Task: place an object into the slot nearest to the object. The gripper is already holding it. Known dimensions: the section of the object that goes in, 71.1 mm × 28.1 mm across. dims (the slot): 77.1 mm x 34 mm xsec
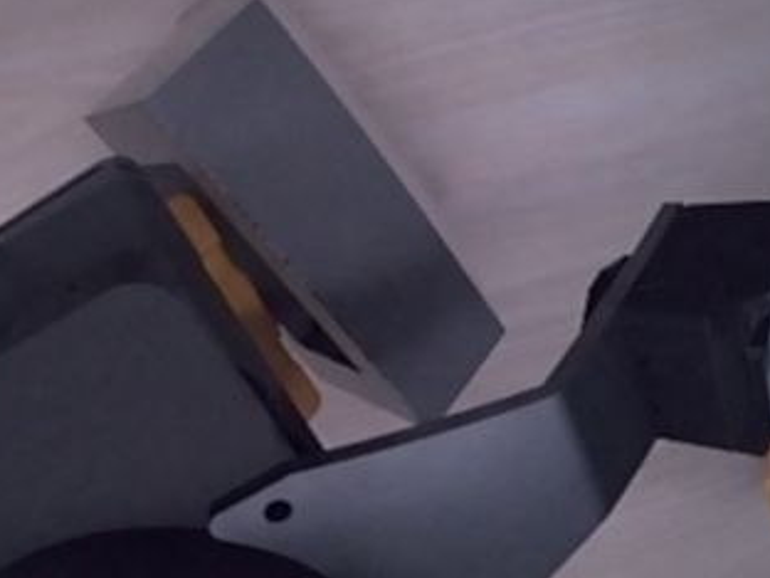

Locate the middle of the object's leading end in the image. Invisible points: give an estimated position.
(233, 301)
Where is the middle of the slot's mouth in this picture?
(249, 269)
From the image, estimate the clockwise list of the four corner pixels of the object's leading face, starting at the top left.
(138, 201), (192, 187), (328, 400), (265, 390)
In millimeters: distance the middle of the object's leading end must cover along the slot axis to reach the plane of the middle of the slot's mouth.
9 mm
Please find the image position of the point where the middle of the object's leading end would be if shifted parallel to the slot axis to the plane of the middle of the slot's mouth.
(255, 278)
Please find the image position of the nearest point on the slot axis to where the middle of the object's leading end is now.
(227, 293)
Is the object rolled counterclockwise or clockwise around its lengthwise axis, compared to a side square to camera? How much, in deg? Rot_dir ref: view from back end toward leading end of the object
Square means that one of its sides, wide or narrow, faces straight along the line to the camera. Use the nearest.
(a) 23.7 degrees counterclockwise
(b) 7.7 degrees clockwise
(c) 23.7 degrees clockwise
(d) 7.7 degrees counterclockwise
c
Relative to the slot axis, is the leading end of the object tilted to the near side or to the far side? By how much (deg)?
16.2 degrees to the far side
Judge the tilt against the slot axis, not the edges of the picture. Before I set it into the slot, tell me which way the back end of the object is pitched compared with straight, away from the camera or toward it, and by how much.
Toward the camera by 16.2°
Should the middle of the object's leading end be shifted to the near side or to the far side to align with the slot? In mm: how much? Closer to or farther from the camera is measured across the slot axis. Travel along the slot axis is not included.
Can't tell exactly from this view: somewhere between 11 mm to the near side and 1 mm to the far side. I'd look again from closer, or from another side.
